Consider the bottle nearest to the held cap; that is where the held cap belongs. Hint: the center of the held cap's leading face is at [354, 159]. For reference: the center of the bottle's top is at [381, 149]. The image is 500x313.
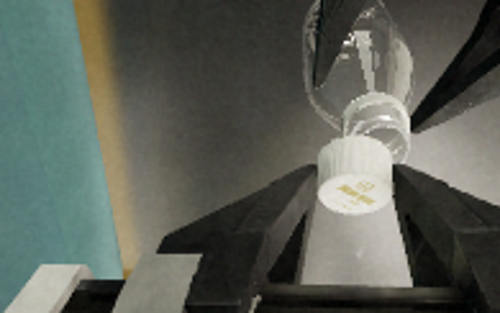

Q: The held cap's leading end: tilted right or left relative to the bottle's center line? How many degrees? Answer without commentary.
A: right, 9 degrees
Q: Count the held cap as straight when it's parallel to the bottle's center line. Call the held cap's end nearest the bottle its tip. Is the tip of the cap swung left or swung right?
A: It's swung right.
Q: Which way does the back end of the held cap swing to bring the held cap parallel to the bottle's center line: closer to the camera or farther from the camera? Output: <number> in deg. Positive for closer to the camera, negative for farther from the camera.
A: 17
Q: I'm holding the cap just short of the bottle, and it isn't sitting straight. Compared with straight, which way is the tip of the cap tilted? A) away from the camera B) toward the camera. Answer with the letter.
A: B
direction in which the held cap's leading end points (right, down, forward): [0.05, -0.83, 0.56]
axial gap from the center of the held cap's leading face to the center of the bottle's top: 5 mm
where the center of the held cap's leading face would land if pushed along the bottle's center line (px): [353, 153]
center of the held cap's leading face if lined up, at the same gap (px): [383, 156]
